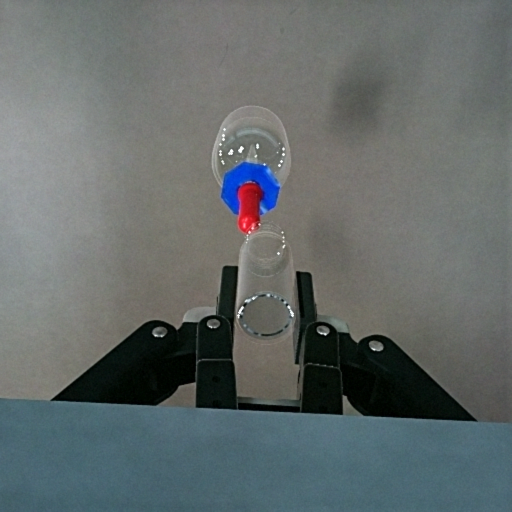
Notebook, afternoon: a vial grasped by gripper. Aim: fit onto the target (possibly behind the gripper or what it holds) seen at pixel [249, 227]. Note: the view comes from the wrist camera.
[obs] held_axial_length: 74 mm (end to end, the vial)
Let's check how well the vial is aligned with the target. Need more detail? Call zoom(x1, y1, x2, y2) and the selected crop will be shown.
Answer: zoom(230, 200, 330, 300)
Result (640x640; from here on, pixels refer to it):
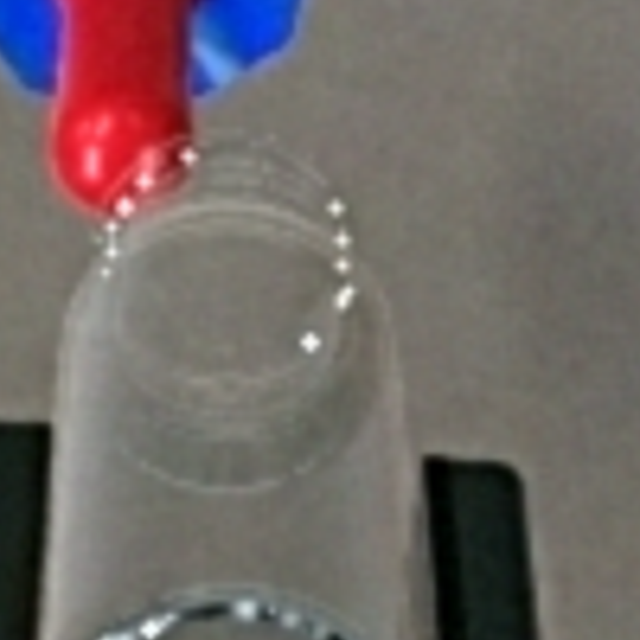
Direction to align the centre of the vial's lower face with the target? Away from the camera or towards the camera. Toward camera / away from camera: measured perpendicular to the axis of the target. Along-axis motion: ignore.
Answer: Towards
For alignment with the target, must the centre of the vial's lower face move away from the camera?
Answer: No
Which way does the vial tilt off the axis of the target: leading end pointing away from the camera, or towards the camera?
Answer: Away
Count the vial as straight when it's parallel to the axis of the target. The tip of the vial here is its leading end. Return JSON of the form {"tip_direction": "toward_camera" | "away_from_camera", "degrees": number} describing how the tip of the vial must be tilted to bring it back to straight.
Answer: {"tip_direction": "toward_camera", "degrees": 4}
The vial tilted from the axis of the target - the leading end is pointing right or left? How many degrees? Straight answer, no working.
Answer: 0°
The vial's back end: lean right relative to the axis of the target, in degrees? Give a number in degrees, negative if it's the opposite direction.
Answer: 0
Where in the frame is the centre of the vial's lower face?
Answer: x=227, y=250
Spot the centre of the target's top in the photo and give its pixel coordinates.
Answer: x=121, y=175
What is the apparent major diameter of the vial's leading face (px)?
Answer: 273 px
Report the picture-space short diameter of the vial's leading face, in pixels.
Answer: 243 px
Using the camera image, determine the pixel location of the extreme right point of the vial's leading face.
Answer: x=363, y=252
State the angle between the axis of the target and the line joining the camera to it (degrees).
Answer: 30°
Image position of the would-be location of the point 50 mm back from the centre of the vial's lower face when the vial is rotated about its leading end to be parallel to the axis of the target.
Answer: x=233, y=613
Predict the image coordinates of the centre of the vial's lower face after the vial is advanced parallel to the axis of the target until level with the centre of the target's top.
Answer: x=226, y=213
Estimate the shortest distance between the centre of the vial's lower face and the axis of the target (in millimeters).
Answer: 10 mm
